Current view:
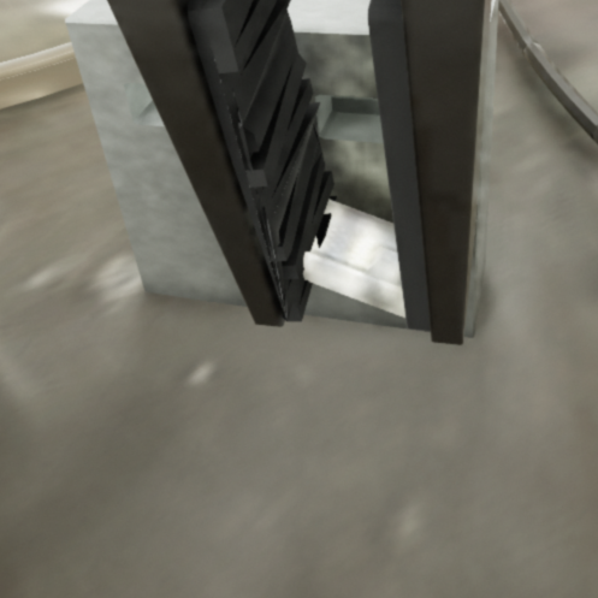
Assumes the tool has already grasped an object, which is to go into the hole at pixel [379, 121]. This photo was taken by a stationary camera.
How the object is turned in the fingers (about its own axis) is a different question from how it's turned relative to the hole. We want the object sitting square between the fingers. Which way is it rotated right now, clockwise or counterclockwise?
Right now it's rotated clockwise, by 22.2°.
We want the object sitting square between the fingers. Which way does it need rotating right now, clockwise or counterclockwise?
It needs rotating counterclockwise, by 22.2°.
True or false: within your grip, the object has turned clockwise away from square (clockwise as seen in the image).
True
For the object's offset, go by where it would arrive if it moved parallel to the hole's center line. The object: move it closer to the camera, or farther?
Closer
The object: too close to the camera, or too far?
Too far
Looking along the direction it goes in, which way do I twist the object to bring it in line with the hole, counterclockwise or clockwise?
Twist it 20.9° counterclockwise.
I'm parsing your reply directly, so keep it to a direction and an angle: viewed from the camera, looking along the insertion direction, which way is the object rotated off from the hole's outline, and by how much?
clockwise 20.9°
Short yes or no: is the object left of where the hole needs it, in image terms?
No
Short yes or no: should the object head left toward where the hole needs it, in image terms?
Yes
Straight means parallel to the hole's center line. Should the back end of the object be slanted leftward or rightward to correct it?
It should be slanted leftward.
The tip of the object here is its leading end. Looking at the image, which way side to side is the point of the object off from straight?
Left
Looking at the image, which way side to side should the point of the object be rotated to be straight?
Right
